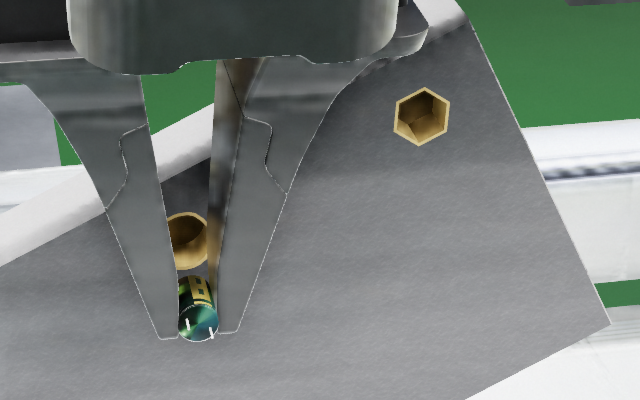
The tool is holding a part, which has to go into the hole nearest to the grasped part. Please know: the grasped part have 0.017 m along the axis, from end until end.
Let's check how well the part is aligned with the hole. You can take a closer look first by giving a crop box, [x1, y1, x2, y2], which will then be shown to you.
[100, 180, 270, 350]
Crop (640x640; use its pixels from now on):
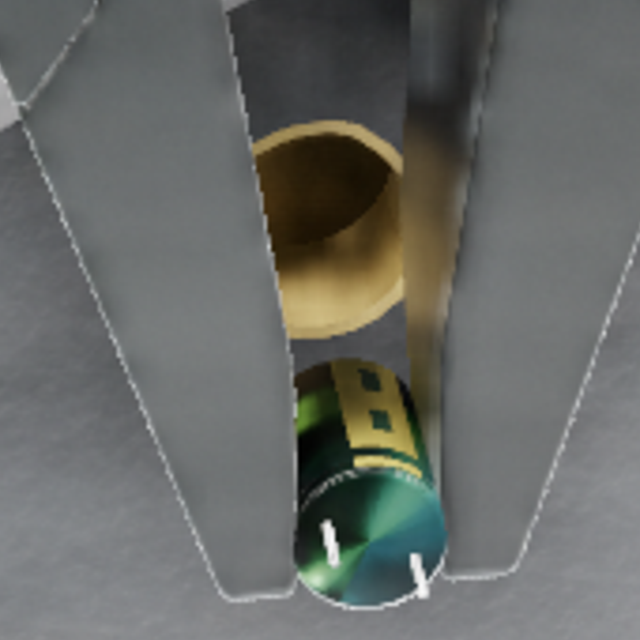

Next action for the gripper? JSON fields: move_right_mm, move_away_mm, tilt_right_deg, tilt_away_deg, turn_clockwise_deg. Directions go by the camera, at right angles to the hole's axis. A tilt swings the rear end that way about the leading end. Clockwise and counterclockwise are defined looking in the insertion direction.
{"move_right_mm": 1.2, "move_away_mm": -4.3, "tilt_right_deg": 0, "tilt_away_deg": 0, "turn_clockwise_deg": 0}
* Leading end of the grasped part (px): [341, 424]
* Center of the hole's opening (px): [314, 230]
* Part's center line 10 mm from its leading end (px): [363, 511]
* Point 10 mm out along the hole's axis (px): [335, 309]
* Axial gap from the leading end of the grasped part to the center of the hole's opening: 15 mm
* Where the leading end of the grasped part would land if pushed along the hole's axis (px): [310, 303]
